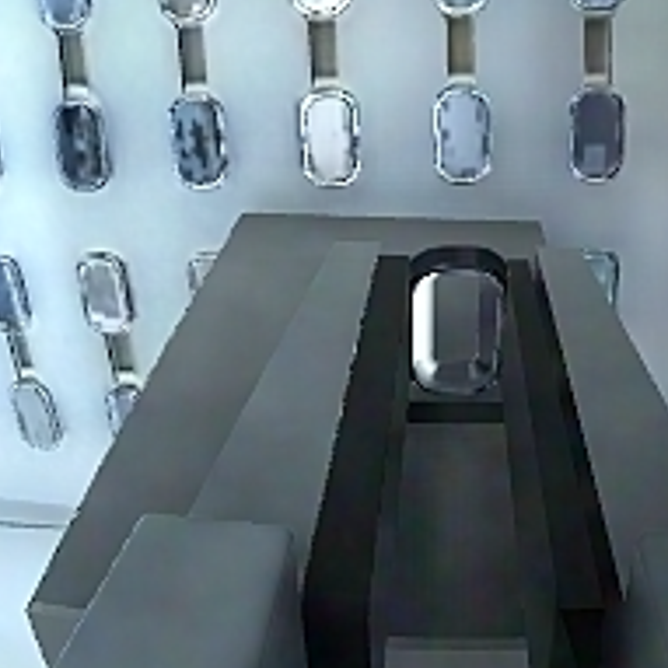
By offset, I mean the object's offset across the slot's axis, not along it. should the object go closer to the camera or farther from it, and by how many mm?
farther from the camera, 2.2 mm
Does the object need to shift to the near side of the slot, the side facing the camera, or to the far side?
far
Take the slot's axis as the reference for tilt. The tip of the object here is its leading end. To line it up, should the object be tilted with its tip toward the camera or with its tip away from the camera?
Tilt it 10.6° with its tip toward the camera.
